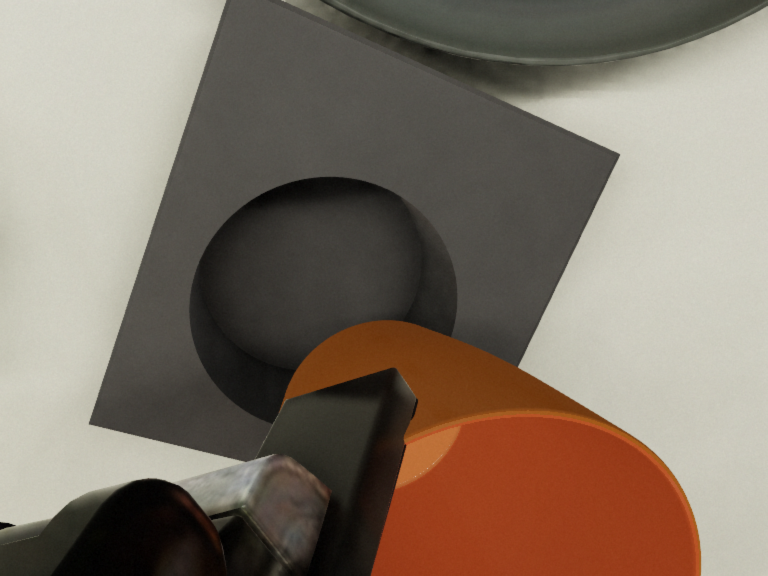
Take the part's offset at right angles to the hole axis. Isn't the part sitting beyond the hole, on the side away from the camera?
Yes

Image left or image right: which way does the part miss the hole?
Image right

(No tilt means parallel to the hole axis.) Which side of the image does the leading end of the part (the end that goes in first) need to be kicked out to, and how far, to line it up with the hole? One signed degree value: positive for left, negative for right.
-2°

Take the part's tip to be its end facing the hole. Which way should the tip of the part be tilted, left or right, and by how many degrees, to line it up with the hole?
Right, 2 degrees

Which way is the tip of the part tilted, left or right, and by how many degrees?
Left, 2 degrees
